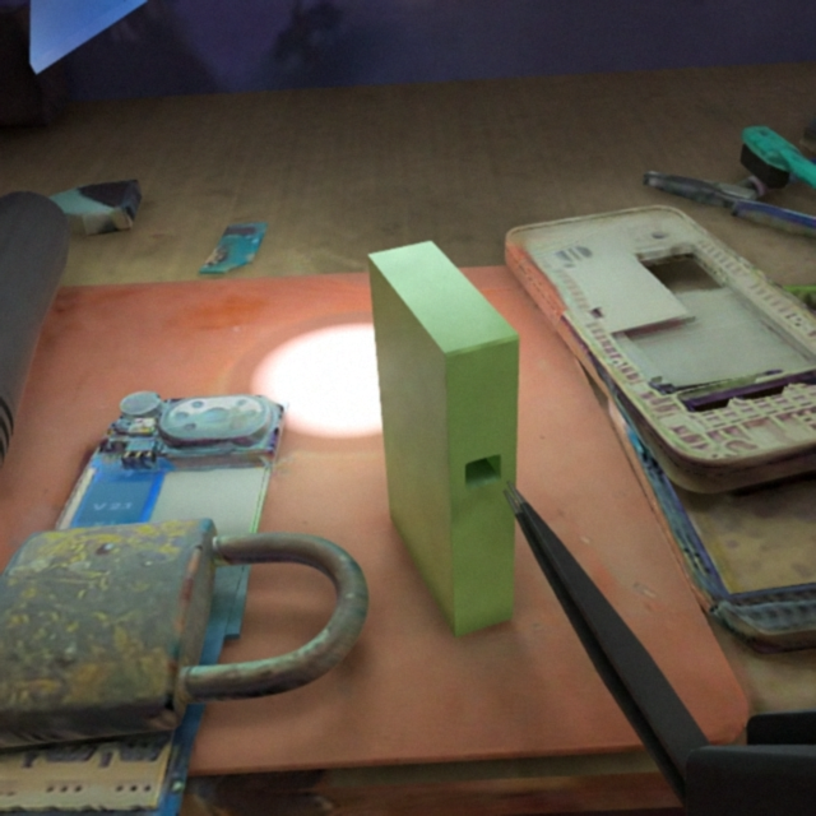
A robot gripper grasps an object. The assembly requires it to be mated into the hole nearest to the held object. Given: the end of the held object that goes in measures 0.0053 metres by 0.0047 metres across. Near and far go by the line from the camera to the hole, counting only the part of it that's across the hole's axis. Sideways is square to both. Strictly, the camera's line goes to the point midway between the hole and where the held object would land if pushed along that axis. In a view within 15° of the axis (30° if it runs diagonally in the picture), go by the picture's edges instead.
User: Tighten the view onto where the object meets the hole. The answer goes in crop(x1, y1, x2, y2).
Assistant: crop(380, 420, 570, 610)
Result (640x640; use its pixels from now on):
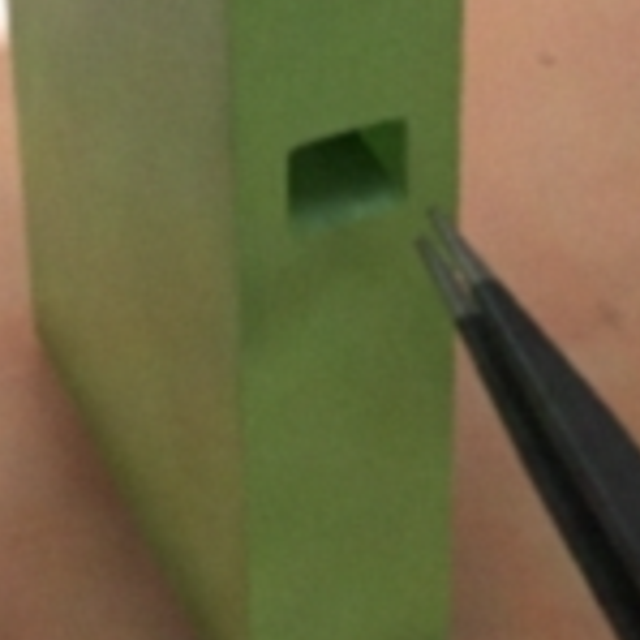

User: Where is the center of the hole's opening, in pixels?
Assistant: (347, 177)

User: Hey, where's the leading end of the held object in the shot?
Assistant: (425, 224)

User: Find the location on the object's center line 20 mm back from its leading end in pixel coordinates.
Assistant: (585, 467)

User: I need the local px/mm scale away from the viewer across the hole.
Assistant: 12.6

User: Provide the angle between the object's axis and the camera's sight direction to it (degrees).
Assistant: 48 degrees

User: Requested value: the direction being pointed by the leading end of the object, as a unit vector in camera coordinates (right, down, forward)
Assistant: [-0.33, -0.56, 0.76]

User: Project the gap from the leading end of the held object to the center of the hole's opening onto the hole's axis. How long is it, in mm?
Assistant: 1.4 mm

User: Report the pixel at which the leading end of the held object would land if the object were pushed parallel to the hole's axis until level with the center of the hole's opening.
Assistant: (414, 209)

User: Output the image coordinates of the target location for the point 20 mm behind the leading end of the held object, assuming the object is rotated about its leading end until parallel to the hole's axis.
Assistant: (595, 459)

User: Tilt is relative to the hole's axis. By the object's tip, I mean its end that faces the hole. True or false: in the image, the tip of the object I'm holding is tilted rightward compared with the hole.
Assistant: True

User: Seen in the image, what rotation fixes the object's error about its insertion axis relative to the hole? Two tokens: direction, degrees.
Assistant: anticlockwise 21

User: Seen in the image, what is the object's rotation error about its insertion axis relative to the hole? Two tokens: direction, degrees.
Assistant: clockwise 21

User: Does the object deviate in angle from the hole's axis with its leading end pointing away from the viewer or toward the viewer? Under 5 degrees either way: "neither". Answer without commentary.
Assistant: neither

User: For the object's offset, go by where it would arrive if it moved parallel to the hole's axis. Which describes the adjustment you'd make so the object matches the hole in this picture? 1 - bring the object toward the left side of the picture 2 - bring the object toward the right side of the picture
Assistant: 1

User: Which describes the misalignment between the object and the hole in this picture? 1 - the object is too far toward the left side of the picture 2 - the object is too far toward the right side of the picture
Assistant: 2

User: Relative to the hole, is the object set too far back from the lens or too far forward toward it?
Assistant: Too far back from the lens, 5.3 mm.

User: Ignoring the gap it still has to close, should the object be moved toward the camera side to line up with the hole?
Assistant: Yes

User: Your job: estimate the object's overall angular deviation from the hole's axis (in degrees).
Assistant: 2 degrees
